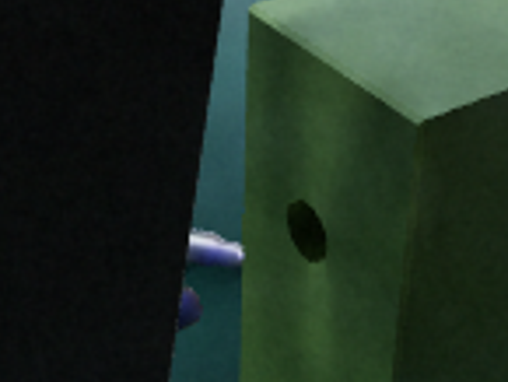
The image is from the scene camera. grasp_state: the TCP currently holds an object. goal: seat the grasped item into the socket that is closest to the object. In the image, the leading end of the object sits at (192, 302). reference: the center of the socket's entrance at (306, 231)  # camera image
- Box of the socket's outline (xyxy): [286, 199, 327, 262]
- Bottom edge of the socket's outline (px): (319, 262)
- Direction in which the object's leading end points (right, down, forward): [0.77, -0.28, 0.57]
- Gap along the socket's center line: 11.2 mm
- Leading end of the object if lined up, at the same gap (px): (188, 279)
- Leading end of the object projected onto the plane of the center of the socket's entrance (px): (309, 253)
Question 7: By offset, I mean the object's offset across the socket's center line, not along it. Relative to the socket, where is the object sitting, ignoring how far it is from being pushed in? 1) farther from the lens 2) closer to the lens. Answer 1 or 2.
1
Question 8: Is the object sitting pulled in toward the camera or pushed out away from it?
Pushed out away from the camera, 0.9 mm.
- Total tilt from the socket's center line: 5 degrees
